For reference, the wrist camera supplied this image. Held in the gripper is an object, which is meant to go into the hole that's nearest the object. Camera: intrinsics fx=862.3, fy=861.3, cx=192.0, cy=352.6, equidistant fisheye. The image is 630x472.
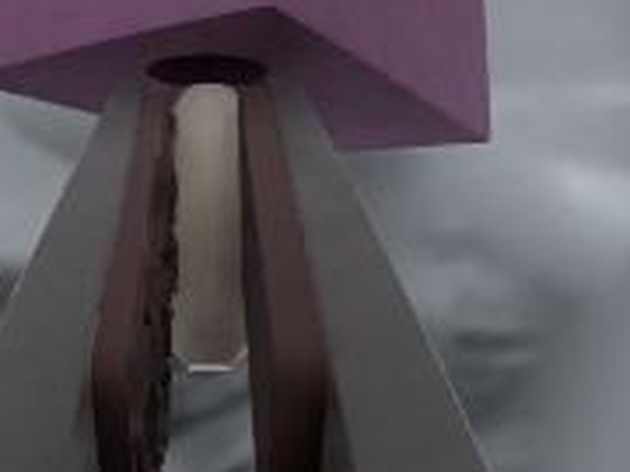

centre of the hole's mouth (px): (207, 71)
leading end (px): (209, 92)
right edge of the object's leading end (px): (242, 92)
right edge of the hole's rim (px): (270, 72)
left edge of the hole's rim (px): (144, 71)
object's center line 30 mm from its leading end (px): (209, 343)
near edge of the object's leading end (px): (209, 77)
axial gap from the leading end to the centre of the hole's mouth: 2 mm
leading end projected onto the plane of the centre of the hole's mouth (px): (209, 72)
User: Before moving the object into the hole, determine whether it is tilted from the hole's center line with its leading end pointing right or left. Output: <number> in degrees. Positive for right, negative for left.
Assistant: -0.3
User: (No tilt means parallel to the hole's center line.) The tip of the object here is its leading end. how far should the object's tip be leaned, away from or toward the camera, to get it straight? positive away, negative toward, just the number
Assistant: -11.6°
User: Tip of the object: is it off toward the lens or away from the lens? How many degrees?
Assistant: Away from the lens, 11.6°
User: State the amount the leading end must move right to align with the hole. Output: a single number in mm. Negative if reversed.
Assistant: 0
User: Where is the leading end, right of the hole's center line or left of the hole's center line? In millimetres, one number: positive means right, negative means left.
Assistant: 0
